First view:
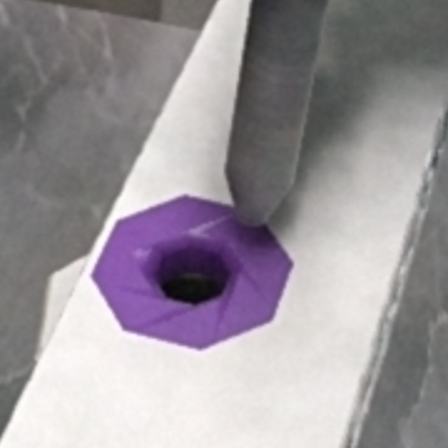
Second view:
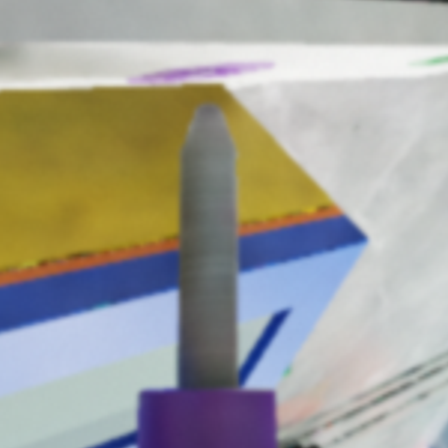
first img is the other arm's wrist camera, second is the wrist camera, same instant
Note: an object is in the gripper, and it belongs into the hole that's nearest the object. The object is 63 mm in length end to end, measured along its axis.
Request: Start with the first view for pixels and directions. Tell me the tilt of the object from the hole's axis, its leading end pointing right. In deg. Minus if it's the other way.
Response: -6

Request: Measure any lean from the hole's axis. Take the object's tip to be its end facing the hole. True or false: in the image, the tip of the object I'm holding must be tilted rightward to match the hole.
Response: True

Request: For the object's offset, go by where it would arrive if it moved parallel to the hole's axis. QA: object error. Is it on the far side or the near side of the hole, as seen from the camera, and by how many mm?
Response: Far side, 2 mm

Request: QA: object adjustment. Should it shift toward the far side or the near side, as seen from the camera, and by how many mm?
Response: Near side, 2 mm

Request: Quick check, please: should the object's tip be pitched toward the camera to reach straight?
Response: No

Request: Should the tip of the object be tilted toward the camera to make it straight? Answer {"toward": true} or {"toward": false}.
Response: {"toward": false}
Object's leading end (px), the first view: [250, 220]
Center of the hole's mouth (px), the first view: [192, 268]
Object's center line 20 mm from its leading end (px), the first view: [285, 22]
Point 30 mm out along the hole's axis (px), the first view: [189, 5]
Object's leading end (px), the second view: [208, 105]
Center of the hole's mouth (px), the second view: [201, 73]
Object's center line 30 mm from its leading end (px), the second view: [207, 409]
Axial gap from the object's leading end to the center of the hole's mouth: 4 mm
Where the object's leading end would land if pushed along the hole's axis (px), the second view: [204, 67]
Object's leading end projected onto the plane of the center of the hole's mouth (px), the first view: [249, 249]

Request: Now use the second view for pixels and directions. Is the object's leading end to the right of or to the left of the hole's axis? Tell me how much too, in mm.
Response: 0 mm
